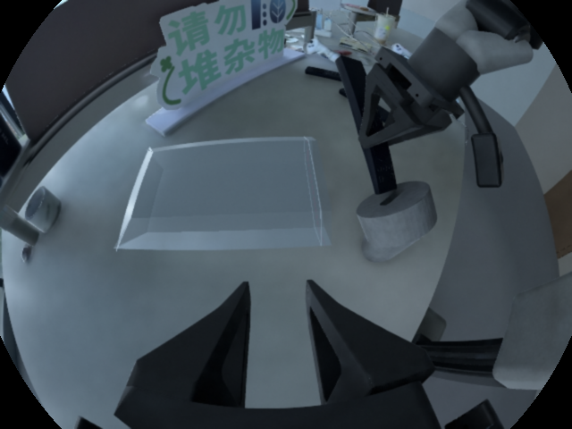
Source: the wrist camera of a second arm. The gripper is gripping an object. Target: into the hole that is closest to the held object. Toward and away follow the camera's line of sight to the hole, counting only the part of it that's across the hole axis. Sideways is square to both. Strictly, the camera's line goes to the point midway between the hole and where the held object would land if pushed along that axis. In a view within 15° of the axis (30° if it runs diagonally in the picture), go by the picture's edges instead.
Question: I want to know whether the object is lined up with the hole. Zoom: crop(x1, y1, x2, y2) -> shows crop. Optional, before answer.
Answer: crop(240, 60, 430, 250)
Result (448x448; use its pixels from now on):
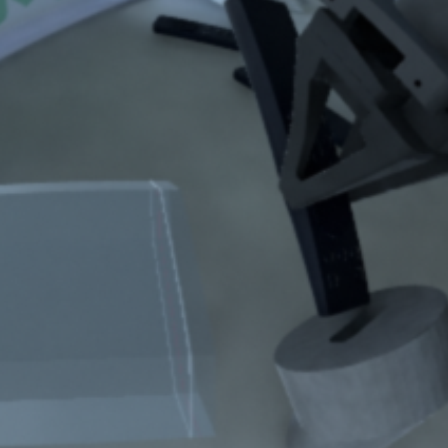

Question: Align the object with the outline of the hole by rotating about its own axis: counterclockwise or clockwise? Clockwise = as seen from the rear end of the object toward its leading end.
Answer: clockwise

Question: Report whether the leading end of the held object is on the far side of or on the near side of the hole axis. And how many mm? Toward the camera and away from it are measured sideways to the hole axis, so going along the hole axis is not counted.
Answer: Can't tell exactly from this view: probably between 0 mm and 14 mm to the far side. I'd look again from closer, or from another side.

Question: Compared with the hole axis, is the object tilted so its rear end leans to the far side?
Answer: yes

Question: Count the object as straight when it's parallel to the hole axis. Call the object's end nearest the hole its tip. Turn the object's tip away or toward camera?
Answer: away

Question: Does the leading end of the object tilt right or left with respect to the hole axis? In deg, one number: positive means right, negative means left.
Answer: -10

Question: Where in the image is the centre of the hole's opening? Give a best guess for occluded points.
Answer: (358, 323)

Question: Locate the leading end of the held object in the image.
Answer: (344, 310)

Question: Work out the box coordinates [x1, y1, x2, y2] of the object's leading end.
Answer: [318, 303, 371, 317]

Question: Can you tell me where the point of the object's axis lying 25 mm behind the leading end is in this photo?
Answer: (334, 260)

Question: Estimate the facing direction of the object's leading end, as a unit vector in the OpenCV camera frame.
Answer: [0.22, 0.97, 0.10]

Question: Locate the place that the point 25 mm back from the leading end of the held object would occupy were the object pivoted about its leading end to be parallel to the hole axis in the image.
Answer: (326, 263)

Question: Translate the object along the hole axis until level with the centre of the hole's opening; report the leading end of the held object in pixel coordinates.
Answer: (348, 322)
